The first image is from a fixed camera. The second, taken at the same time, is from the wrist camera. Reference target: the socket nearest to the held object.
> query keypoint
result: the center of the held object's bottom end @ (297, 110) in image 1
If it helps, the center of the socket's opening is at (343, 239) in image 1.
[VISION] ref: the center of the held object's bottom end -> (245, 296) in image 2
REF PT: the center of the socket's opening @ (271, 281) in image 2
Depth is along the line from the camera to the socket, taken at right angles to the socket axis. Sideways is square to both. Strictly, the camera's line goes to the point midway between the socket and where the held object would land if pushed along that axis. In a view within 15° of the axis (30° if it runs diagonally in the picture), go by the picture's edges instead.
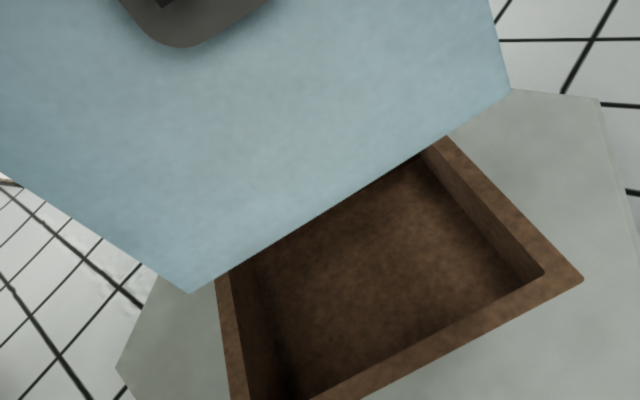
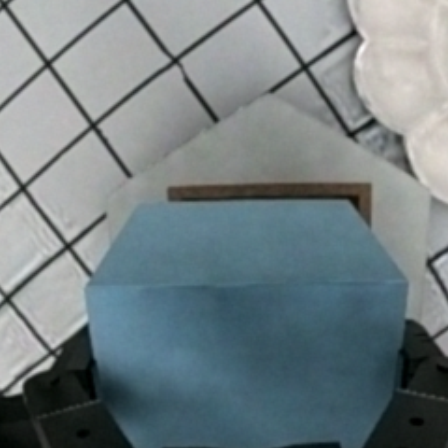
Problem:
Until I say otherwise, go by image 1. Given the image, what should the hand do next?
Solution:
Tilt the held object's tail end 4° to the right, pivoting on its leading end. Shift the held object 0.82 cm to the left and 1.06 cm toward the viewer. Then slide it straight in.
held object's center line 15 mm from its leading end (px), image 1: (263, 62)
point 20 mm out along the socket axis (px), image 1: (313, 195)
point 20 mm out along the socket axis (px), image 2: (274, 298)
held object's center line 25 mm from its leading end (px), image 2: (246, 329)
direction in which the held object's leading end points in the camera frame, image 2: [-0.03, -0.40, 0.91]
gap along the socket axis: 3.67 cm
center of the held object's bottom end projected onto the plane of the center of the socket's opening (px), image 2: (244, 265)
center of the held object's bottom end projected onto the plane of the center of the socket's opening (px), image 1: (352, 201)
